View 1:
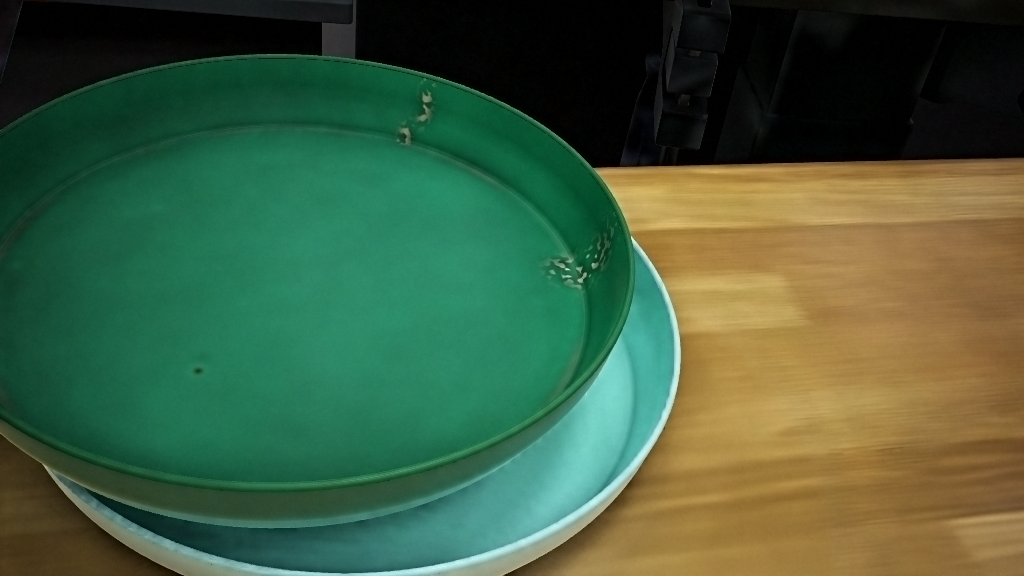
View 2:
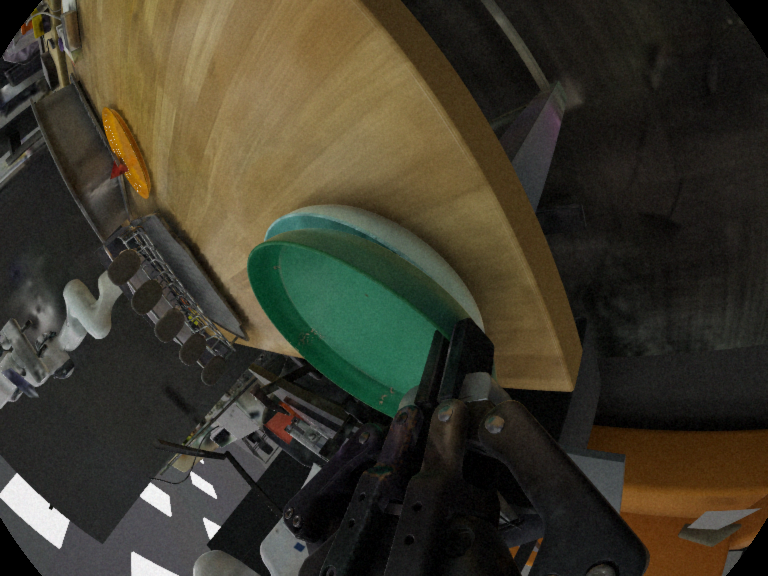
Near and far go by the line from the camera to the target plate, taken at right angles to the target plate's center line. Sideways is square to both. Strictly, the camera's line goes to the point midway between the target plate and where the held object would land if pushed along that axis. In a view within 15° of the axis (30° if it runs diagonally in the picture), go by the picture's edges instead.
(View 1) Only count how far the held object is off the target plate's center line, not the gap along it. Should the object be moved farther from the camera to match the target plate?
No
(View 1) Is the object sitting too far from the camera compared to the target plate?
Yes
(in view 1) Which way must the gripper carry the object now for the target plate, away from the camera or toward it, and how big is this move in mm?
Toward the camera, 2.7 mm.
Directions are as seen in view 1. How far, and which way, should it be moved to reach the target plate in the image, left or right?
16.9 mm right
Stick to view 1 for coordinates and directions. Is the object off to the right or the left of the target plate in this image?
The left
